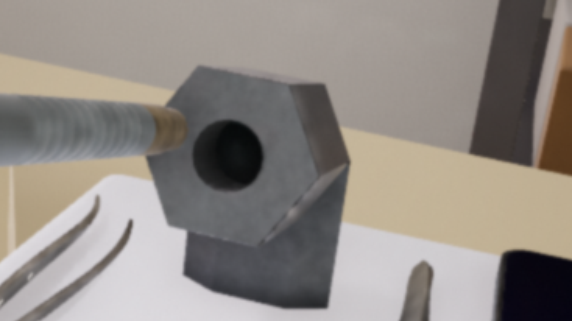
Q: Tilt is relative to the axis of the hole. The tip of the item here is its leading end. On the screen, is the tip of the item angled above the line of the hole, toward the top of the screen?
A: No
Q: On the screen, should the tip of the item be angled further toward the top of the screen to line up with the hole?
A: Yes
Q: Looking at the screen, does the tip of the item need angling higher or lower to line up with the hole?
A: Higher
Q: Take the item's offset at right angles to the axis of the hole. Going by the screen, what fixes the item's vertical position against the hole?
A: Bring it lower
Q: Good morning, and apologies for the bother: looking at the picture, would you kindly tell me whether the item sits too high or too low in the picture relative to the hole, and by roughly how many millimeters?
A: Too high, by 6.6 mm
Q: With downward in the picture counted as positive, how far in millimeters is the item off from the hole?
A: -6.6 mm
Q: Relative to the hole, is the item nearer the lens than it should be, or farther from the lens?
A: Farther
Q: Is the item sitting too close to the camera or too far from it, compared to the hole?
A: Too far
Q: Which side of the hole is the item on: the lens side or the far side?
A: the far side
